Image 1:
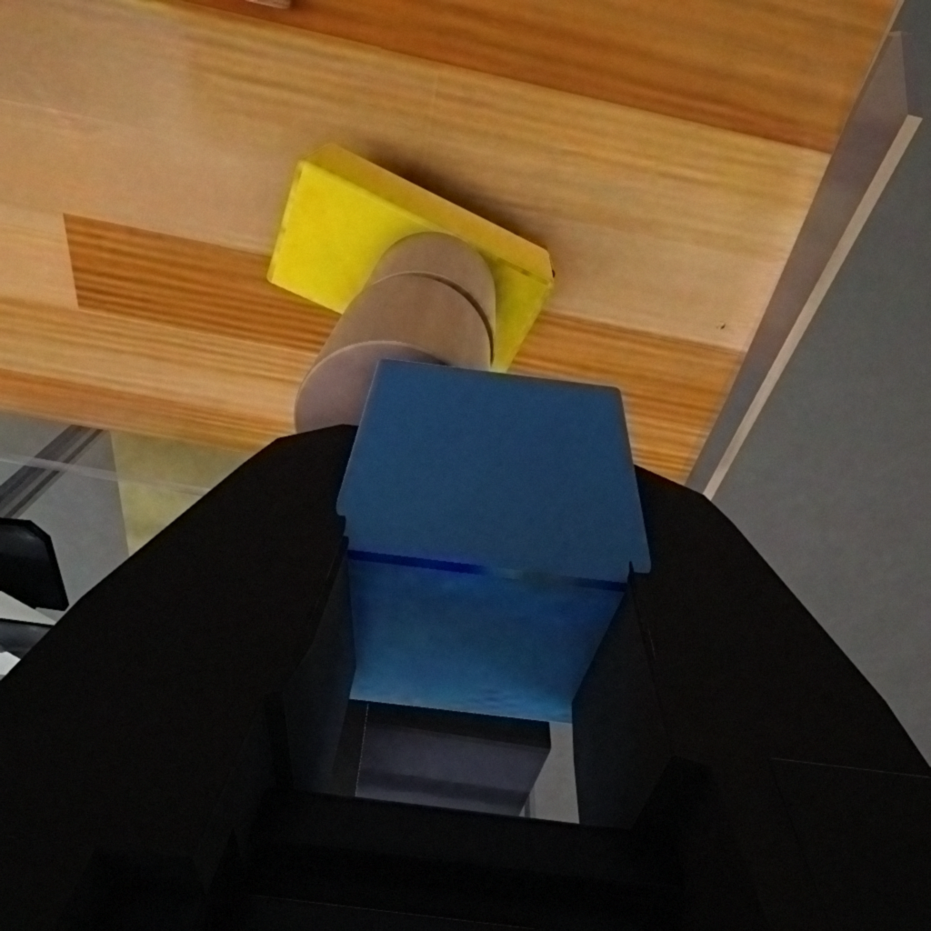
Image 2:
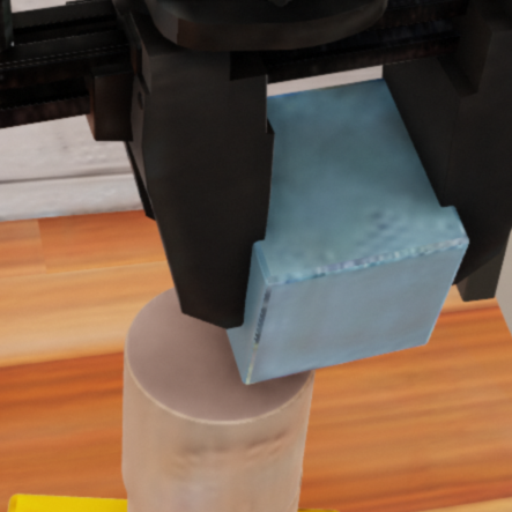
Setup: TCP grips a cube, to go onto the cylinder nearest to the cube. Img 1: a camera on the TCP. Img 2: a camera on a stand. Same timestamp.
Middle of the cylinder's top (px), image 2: (221, 346)
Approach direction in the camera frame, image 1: [0.04, -0.56, 0.83]
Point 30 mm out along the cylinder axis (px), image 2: (232, 203)
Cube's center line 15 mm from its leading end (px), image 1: (477, 547)
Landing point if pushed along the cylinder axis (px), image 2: (302, 317)
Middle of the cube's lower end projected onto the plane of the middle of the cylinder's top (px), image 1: (485, 429)
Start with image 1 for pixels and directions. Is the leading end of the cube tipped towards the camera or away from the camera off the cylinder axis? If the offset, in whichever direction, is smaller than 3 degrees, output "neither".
Towards
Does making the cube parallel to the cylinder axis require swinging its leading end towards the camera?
No
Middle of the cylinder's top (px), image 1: (390, 433)
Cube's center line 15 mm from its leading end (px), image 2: (321, 226)
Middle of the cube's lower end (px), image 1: (485, 459)
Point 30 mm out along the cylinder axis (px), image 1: (350, 577)
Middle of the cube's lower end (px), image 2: (307, 281)
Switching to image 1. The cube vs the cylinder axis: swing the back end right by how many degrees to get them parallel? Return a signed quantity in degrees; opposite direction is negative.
0
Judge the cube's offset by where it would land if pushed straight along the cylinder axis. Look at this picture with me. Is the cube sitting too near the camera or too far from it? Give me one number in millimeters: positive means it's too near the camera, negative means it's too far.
+3.3 mm
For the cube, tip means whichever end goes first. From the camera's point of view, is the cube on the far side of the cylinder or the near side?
The near side
